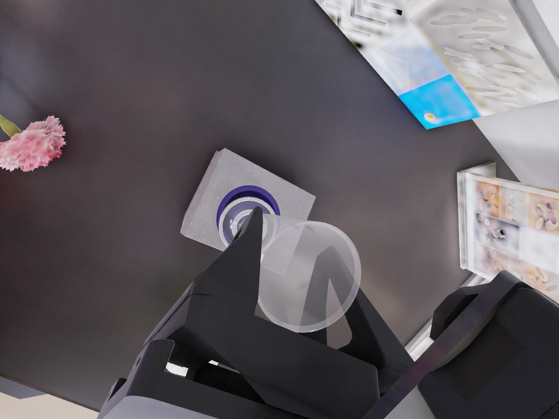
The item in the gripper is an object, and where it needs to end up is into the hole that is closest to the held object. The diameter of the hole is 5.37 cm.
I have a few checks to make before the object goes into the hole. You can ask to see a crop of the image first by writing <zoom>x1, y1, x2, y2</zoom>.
<zoom>80, 100, 380, 400</zoom>
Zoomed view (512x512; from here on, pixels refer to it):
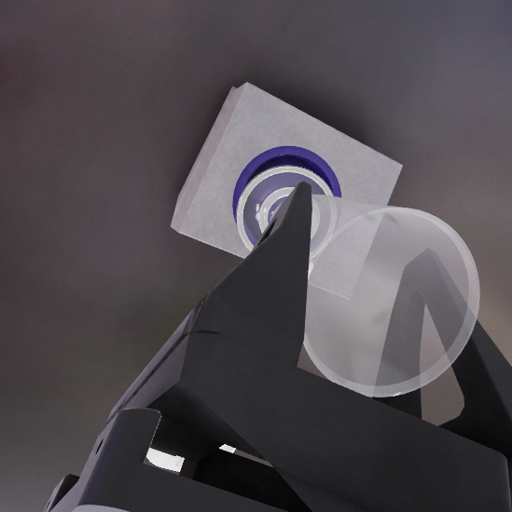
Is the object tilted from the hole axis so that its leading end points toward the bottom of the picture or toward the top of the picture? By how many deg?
up, 6°
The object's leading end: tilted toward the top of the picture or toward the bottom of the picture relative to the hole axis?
up
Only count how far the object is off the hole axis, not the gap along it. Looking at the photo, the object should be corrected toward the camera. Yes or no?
No
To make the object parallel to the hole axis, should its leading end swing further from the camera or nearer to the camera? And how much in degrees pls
nearer, 7°
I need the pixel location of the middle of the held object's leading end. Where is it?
(287, 216)
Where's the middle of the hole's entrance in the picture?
(289, 203)
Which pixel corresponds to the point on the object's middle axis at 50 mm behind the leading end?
(308, 233)
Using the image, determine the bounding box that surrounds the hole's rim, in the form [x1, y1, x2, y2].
[241, 154, 334, 251]
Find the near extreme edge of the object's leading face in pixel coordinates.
(236, 206)
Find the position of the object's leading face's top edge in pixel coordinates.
(297, 166)
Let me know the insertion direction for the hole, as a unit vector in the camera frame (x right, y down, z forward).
[-0.41, -0.02, 0.91]
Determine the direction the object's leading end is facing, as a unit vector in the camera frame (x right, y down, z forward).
[-0.28, -0.09, 0.96]
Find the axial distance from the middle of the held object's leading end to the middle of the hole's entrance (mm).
17.7 mm
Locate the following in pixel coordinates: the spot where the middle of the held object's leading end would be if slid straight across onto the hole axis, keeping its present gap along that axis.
(300, 204)
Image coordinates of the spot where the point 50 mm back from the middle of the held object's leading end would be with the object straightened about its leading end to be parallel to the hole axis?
(324, 223)
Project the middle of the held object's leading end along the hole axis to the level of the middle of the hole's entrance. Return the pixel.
(277, 213)
